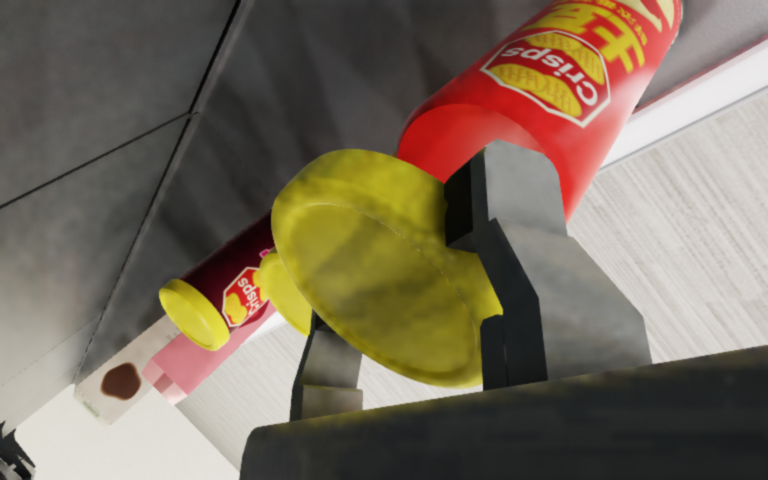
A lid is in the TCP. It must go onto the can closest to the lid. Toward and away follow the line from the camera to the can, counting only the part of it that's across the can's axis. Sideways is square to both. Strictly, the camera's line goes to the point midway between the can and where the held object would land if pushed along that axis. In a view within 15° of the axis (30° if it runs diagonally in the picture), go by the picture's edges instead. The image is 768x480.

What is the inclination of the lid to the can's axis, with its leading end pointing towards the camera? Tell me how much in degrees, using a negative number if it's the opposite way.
5
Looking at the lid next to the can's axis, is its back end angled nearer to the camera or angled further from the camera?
Further
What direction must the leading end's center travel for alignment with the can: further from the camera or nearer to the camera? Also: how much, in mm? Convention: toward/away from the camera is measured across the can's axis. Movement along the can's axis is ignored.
Further, 7.3 mm
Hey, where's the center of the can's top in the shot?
(471, 188)
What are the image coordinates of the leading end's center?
(399, 265)
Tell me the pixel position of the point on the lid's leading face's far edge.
(361, 309)
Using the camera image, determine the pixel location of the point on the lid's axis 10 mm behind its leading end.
(378, 289)
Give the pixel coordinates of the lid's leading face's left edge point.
(299, 179)
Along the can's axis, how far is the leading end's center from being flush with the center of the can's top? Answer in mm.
51.6 mm
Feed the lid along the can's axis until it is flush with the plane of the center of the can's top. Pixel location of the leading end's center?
(480, 173)
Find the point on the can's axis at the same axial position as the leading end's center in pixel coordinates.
(392, 279)
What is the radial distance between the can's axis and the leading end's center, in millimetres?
7.4 mm
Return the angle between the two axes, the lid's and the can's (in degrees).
5°
